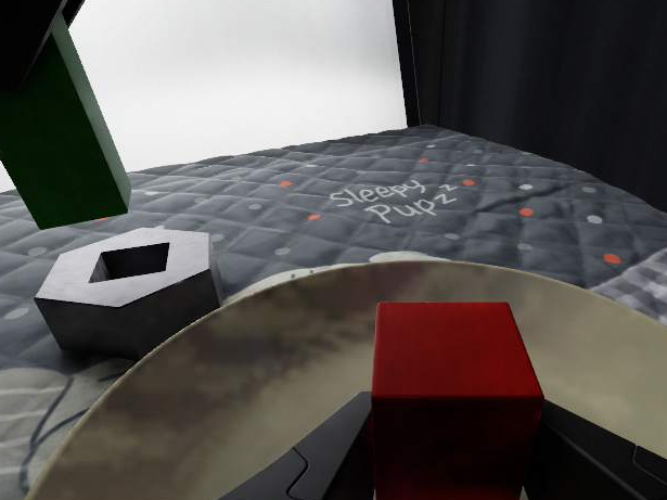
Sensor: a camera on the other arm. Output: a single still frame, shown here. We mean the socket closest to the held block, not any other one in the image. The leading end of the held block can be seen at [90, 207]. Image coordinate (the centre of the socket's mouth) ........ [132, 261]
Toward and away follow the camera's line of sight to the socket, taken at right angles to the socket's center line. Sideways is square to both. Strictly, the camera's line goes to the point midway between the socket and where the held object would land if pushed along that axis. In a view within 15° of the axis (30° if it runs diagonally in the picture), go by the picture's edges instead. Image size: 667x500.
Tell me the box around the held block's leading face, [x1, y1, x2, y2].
[39, 188, 133, 231]
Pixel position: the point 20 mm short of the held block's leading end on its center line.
[65, 155]
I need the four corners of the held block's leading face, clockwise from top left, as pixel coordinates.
[55, 202], [133, 188], [128, 214], [39, 231]
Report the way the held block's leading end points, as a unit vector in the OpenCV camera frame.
[0.05, 0.82, 0.58]
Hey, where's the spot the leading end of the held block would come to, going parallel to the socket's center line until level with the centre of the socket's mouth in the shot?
[119, 279]
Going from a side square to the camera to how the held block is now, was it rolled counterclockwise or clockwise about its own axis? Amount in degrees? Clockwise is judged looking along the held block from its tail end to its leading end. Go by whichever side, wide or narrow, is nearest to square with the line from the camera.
clockwise, 14.5°
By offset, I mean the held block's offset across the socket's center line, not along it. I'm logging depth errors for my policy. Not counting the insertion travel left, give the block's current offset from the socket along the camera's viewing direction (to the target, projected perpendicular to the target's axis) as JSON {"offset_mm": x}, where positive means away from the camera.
{"offset_mm": -13.6}
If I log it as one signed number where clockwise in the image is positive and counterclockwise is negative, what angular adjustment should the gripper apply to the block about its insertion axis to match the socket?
3.5°
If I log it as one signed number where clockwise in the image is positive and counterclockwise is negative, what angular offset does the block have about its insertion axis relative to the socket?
-3.5°
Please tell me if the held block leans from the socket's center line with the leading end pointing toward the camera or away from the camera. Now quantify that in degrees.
away, 0.4°
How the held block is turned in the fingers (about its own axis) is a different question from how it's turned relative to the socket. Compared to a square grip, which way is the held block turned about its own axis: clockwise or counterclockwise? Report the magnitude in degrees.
clockwise, 0.6°
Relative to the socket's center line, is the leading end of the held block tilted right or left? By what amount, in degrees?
right, 3.1°
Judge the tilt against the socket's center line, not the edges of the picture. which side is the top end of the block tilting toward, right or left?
left
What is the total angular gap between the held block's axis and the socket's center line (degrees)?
3.1°
